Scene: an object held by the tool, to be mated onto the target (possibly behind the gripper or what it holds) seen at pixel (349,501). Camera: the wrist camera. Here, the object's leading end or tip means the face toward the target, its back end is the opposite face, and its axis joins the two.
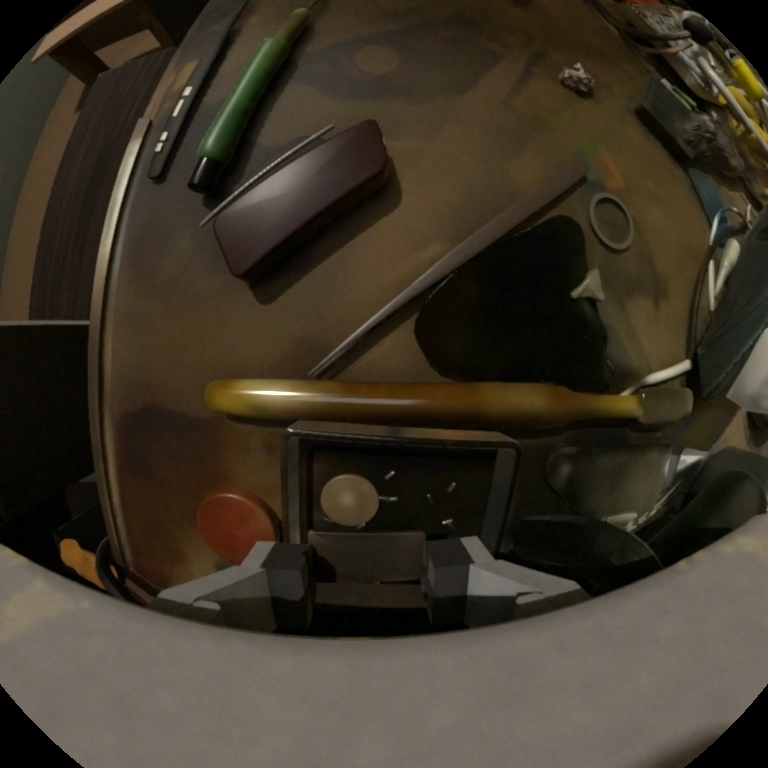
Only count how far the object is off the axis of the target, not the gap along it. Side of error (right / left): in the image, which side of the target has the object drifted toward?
Right
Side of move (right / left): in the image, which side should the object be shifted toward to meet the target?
Left
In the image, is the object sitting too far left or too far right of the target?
Right
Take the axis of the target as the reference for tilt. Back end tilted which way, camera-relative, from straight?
Toward the camera.
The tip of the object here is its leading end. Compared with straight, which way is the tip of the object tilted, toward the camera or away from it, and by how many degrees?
Away from the camera, 8°
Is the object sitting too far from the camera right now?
Yes
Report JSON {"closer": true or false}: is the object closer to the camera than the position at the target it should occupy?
{"closer": false}
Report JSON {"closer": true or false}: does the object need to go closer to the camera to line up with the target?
{"closer": true}
